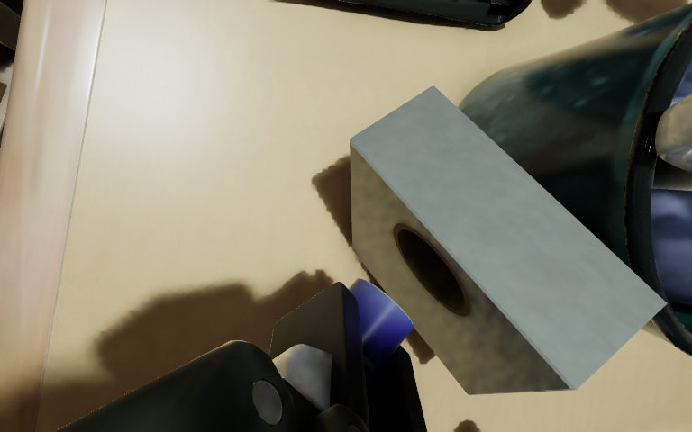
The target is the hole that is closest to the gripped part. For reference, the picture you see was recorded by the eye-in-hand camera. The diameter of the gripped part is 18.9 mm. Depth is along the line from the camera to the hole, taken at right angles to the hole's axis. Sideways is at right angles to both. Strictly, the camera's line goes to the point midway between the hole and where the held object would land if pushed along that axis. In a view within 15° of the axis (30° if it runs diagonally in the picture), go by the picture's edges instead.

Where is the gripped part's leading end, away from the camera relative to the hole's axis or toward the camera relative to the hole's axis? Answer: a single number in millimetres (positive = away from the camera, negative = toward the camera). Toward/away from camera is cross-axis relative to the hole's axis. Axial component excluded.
6.6
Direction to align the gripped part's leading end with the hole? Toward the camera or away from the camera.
Toward
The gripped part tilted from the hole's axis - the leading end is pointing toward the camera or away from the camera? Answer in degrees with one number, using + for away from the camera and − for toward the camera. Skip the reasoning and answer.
1
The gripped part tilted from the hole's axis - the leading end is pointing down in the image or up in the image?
Up
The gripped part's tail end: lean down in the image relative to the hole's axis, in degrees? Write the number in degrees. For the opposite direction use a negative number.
12
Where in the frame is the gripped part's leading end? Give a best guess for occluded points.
(385, 302)
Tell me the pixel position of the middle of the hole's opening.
(429, 269)
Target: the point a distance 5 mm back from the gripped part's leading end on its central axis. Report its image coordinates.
(372, 316)
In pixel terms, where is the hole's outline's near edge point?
(442, 259)
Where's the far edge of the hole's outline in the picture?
(418, 278)
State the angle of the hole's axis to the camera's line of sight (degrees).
72 deg
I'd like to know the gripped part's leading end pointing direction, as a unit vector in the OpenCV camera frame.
[0.66, -0.70, 0.28]
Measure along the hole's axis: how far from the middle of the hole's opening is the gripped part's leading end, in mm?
12.5 mm
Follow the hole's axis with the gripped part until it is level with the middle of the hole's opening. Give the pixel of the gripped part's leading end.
(422, 273)
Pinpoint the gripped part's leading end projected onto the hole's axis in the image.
(389, 300)
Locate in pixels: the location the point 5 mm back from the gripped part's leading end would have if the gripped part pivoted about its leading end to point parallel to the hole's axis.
(370, 313)
